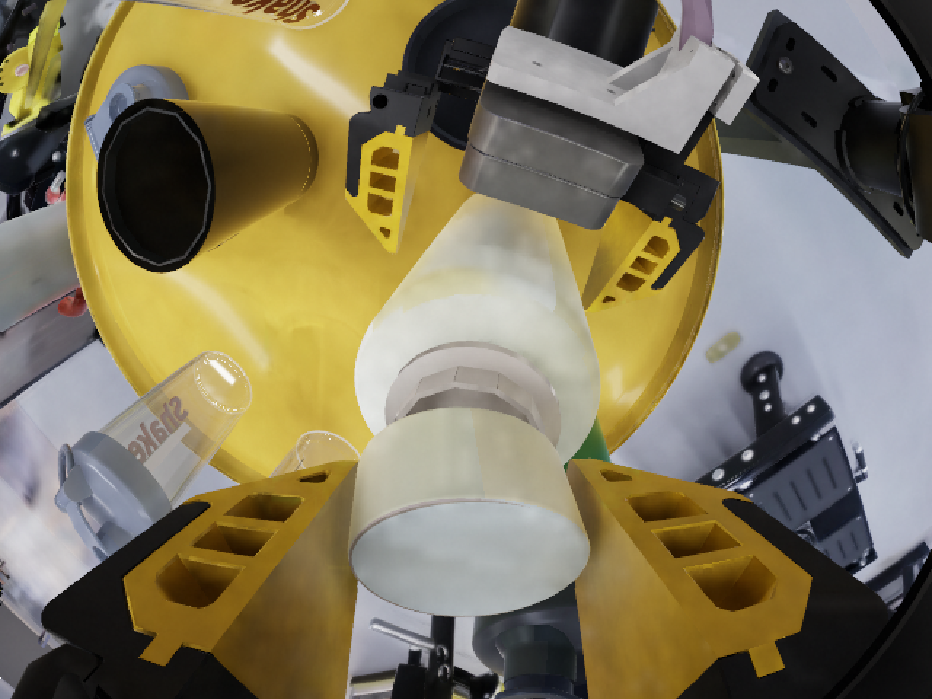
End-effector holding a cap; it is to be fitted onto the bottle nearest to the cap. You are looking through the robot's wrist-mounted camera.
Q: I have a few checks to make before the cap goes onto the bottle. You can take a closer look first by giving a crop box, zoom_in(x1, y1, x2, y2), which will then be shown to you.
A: zoom_in(300, 320, 600, 620)
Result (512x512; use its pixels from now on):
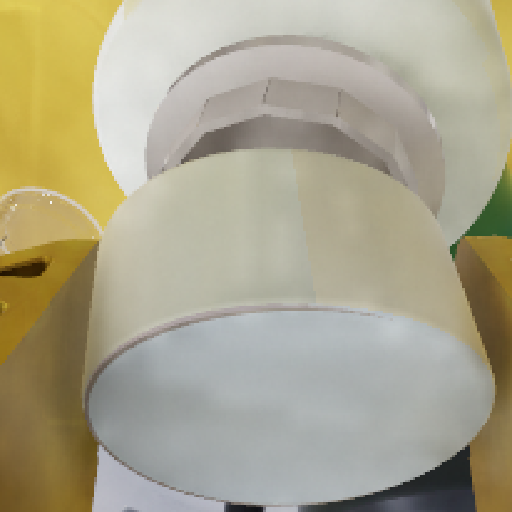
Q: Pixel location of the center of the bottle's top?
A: [282, 217]
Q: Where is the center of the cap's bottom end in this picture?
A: [272, 270]
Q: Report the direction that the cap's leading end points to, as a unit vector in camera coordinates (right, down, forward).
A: [-0.03, -0.53, 0.85]
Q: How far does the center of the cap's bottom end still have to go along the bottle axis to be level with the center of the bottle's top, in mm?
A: 11.0 mm
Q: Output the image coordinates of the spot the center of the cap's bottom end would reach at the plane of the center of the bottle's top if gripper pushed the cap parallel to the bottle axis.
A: [283, 216]
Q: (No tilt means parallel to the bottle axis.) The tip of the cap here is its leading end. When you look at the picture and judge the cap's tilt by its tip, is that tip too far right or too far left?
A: The tip is too far left.
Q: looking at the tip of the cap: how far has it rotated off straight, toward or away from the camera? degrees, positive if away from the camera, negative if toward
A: -3°
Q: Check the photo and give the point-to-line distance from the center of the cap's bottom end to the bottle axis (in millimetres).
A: 0.3
